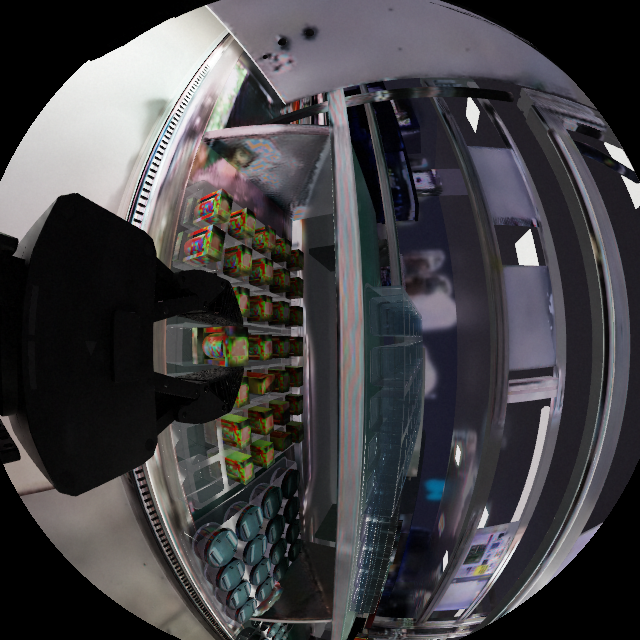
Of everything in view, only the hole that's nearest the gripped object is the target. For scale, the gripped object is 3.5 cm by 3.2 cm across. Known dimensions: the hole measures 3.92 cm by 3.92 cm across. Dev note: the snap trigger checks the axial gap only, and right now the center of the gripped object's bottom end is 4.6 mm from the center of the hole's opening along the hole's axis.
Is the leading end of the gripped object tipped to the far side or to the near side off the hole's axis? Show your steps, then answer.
Leading end at x=205, y=345
50 mm back along its center line: x=237, y=346
If it were straight, that would be at x=245, y=346
The difference has a component of 7.1 px to the near side
At about 0.75 px/mm, that's 7.1 / 0.75 = 9.5 mm
Its back end leans asin(9.5 / 50) = 11° that way, so its leading end points to the far side
Answer: far side

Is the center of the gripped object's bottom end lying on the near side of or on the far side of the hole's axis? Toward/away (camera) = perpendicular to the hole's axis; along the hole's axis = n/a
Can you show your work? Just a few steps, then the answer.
Leading end at x=205, y=345, hole at x=198, y=345
Gap along the axis ≈ 4.6 mm
Pushed straight in, it lands at x=202, y=345
Its miss has a component of 3.6 px to the far side
Scale that way ≈ 0.75 px/mm
Offset = 3.6 / 0.75 = 4.8 mm
Answer: far side
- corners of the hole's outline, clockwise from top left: x=183, y=321, x=213, y=325, x=213, y=365, x=182, y=367
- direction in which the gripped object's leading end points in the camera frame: [-0.86, 0.06, 0.51]
